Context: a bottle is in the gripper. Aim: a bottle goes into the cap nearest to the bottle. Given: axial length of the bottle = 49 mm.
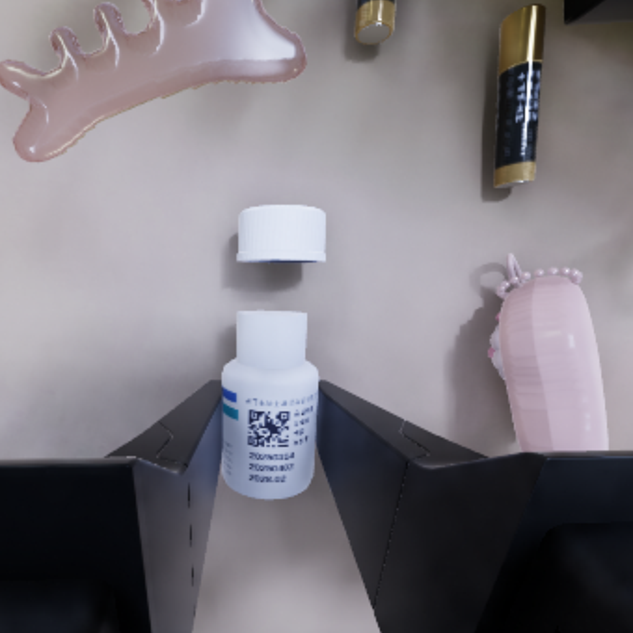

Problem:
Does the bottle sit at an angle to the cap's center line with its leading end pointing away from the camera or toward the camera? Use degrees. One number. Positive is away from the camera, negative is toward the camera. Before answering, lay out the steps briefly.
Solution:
Leading end at (272, 313)
30 mm back along its center line: (268, 417)
If it were straight, that would be at (270, 416)
The difference has a component of 1.2 px toward the camera
At about 1.3 px/mm, that's 1.2 / 1.3 = 0.9 mm
Its rear end leans asin(0.9 / 30) = 2° that way, so its leading end points away from the camera
=> 2
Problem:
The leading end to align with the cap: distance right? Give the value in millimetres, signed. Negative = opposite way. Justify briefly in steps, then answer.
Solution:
Leading end at (272, 313), cap at (281, 261)
Gap along the axis ≈ 13.9 mm
Pushed straight in, it lands at (273, 260)
Its miss has a component of 7.9 px left
Scale that way ≈ 3.66 px/mm
Offset = 7.9 / 3.66 = 2.2 mm
=> 2.2
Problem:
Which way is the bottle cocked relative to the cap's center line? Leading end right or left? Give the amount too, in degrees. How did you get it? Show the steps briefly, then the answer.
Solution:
Leading end at (272, 313)
30 mm back along its center line: (268, 417)
If it were straight, that would be at (270, 416)
The difference has a component of 1.2 px left
At about 3.46 px/mm, that's 1.2 / 3.46 = 0.3 mm
Its rear end leans asin(0.3 / 30) = 1° that way, so its leading end points right
=> Right, 1°
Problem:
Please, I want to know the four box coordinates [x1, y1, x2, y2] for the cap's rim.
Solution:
[243, 259, 318, 262]
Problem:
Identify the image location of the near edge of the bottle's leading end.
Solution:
(271, 315)
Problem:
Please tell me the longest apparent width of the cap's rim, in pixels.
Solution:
75 px
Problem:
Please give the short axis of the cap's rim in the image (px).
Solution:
3 px
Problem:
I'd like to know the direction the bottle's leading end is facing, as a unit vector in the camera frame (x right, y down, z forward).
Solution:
[0.02, -0.98, -0.18]
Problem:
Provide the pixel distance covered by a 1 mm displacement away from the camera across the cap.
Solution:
0.1
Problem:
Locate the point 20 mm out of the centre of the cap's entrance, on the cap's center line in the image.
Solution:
(279, 331)
